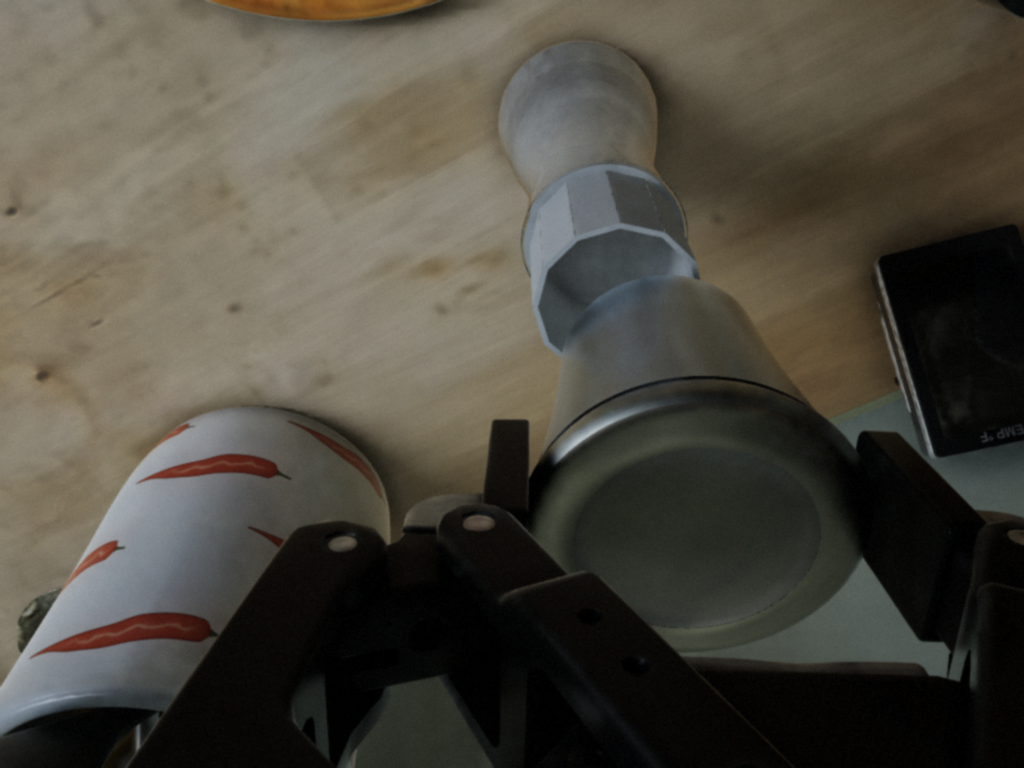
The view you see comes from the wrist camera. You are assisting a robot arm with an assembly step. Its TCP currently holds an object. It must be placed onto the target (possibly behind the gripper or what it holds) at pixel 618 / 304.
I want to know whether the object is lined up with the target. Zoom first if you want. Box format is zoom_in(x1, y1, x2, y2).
zoom_in(410, 0, 950, 540)
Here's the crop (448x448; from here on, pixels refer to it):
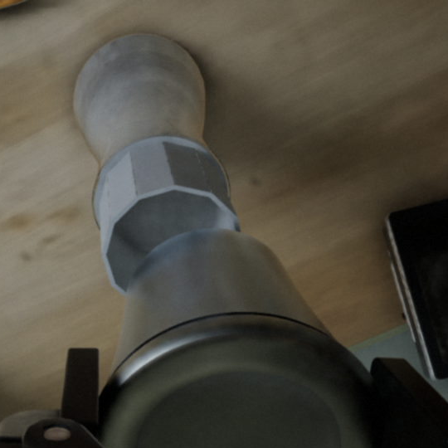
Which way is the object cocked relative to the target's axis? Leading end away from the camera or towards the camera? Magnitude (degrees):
Towards, 1°
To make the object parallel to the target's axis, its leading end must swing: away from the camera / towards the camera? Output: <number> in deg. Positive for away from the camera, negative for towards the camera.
1
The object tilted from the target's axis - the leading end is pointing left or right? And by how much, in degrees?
Right, 3°
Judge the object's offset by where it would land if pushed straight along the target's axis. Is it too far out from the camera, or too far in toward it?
Too far out from the camera, 13.4 mm.
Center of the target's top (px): (173, 252)
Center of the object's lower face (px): (207, 301)
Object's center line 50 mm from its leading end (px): (228, 413)
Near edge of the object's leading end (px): (189, 230)
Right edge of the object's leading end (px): (289, 282)
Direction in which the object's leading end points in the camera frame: [0.04, -0.55, 0.84]
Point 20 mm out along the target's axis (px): (180, 285)
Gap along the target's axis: 9.7 mm
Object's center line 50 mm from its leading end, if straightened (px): (237, 408)
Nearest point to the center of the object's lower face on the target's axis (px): (176, 267)
